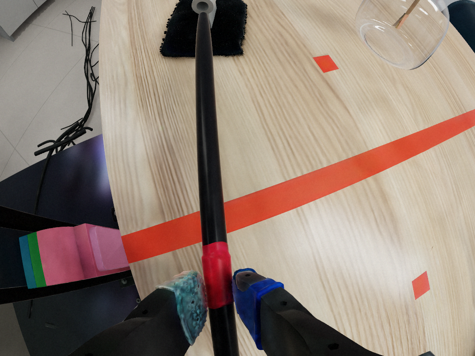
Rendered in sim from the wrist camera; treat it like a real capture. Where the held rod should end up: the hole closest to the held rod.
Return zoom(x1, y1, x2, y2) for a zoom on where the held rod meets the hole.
zoom(150, 0, 250, 100)
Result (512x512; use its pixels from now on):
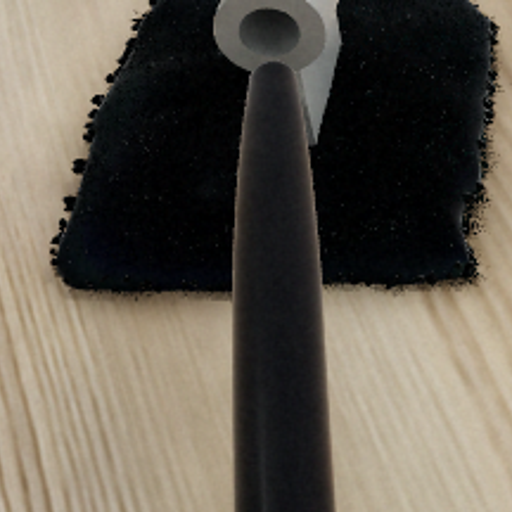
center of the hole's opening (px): (269, 32)
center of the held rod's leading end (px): (272, 72)
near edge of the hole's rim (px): (277, 9)
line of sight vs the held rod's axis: 32°
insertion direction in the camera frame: [0.08, -0.96, 0.27]
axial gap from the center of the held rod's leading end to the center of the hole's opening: 15.8 mm
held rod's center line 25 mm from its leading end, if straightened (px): (243, 166)
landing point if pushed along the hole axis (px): (289, 22)
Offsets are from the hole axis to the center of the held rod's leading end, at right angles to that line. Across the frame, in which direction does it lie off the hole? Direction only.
right
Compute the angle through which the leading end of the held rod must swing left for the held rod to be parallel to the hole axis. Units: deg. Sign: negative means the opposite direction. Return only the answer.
-9
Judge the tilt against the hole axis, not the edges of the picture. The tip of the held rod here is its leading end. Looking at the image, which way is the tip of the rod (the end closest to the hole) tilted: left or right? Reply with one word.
left
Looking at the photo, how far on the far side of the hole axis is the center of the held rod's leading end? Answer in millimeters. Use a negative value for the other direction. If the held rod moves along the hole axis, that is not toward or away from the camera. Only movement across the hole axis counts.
-3.2
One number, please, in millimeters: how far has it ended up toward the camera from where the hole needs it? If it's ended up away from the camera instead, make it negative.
+3.2 mm
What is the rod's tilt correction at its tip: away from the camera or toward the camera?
The tip needs 6° toward the camera.
